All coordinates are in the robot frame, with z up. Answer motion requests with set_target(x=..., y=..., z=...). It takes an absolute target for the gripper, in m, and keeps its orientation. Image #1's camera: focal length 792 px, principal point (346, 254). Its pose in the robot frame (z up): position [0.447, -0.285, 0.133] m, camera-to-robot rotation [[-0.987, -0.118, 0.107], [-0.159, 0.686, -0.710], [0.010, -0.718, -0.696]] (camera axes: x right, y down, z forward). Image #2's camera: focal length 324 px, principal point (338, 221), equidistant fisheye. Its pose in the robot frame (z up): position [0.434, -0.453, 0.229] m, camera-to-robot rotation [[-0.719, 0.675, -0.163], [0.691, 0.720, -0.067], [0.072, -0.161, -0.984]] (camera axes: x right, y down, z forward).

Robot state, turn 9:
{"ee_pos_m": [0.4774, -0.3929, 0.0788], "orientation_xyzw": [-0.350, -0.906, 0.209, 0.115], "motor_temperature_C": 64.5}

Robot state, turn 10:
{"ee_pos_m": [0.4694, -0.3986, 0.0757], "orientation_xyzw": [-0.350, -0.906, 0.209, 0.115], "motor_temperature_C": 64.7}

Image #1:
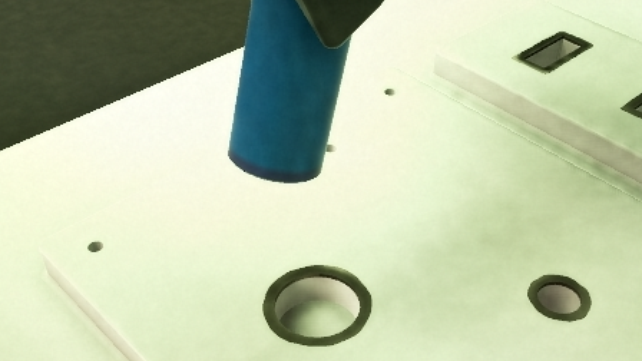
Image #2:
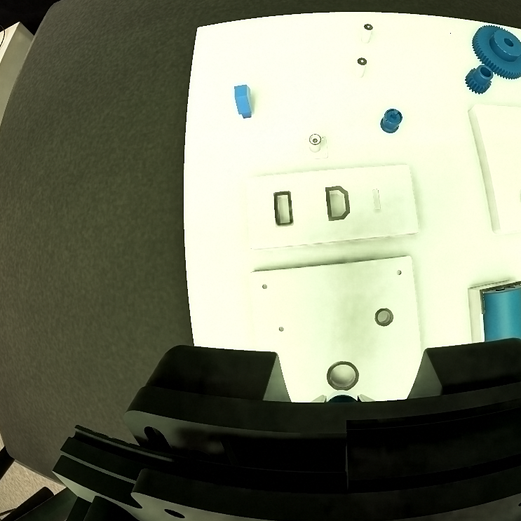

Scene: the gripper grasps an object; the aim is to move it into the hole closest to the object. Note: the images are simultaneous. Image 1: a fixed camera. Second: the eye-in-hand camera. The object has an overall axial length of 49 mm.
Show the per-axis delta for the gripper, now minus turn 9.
[-0.0080, -0.0057, -0.0031]
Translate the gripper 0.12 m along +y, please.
set_target(x=0.4694, y=-0.2786, z=0.0757)
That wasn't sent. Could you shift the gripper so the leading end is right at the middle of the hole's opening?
set_target(x=0.4628, y=-0.3997, z=0.0402)
